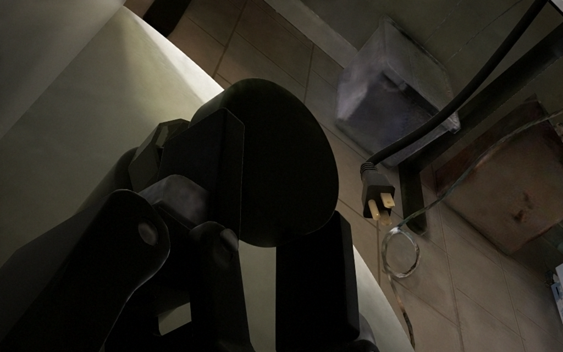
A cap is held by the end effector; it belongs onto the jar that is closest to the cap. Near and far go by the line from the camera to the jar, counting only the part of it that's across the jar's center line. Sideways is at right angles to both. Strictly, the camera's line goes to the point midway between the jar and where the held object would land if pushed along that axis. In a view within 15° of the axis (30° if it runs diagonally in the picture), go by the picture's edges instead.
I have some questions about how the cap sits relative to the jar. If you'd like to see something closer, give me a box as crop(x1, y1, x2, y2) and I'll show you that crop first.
crop(80, 40, 370, 330)
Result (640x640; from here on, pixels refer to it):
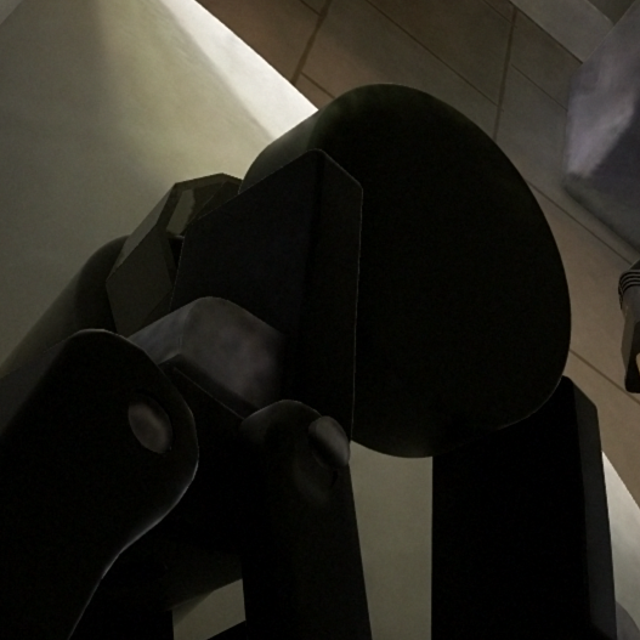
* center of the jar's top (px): [286, 289]
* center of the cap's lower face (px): [371, 291]
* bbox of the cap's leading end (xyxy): [228, 131, 494, 460]
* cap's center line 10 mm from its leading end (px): [425, 261]
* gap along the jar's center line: 0.77 cm
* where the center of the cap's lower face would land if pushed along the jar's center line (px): [334, 328]

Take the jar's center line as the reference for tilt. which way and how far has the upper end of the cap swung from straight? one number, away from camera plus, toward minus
-12°

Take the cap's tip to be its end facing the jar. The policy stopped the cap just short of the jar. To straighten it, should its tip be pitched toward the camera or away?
Its tip should be pitched toward the camera.

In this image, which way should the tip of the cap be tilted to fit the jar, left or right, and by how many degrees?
Right, 11 degrees

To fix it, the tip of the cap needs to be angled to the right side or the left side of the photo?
It needs to be angled to the right side.

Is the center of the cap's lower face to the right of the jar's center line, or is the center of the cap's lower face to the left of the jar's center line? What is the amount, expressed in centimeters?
0.77 cm right

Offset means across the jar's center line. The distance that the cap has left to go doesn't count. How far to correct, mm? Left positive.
7.7 mm
